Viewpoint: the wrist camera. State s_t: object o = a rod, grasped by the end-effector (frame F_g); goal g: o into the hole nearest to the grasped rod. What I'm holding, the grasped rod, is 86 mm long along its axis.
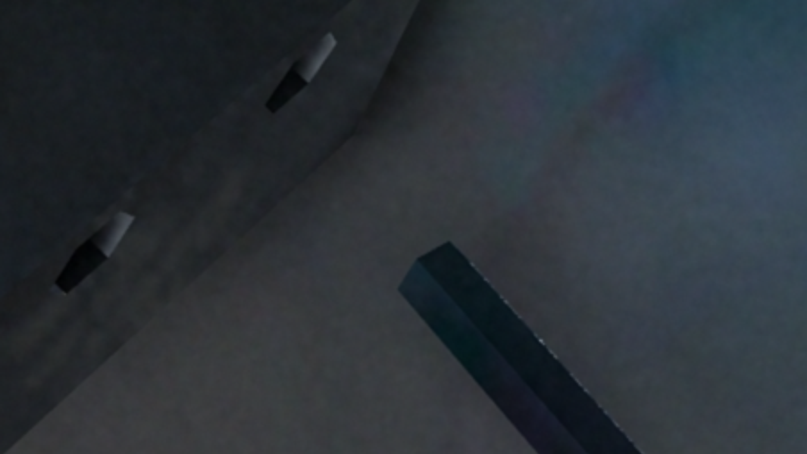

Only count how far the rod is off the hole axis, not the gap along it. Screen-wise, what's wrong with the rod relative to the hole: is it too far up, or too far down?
It's too far down on the screen.
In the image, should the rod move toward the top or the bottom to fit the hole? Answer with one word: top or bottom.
top
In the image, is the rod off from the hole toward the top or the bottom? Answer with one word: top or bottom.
bottom
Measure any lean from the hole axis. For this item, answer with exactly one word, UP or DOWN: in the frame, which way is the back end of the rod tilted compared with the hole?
DOWN
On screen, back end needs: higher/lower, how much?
Higher, 6°
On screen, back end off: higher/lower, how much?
Lower, 6°
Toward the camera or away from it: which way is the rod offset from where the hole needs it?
Away
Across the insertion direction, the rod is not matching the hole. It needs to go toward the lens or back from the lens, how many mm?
Toward the lens, 3.0 mm.
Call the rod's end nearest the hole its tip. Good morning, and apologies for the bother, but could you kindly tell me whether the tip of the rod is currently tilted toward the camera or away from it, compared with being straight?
Away
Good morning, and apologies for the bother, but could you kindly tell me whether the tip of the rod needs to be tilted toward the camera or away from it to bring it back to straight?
Toward
